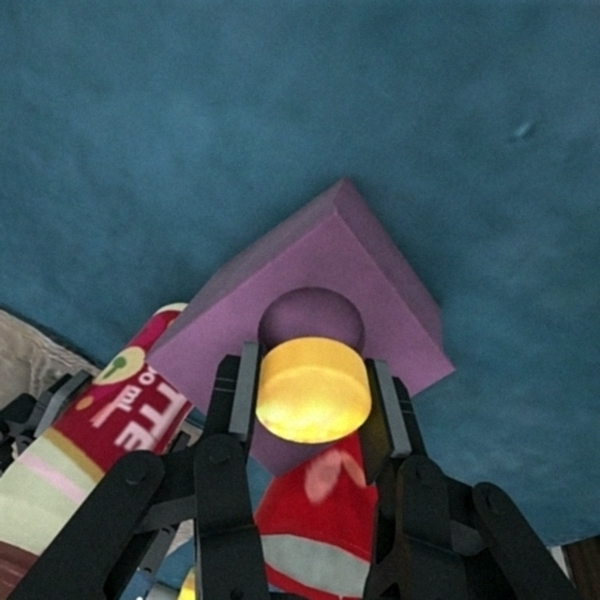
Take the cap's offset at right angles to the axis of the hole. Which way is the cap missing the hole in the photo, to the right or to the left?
It's missing it to the left.
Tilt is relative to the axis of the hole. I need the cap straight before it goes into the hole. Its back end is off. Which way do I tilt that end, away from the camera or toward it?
Toward the camera.
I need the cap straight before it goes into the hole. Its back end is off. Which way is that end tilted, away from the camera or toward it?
Away from the camera.
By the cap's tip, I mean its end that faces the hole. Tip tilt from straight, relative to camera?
14° toward the camera.
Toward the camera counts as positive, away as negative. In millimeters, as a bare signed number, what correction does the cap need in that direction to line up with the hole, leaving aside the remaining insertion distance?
3.9
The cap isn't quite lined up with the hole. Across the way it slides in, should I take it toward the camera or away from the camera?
toward
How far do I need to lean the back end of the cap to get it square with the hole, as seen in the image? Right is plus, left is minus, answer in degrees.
2°
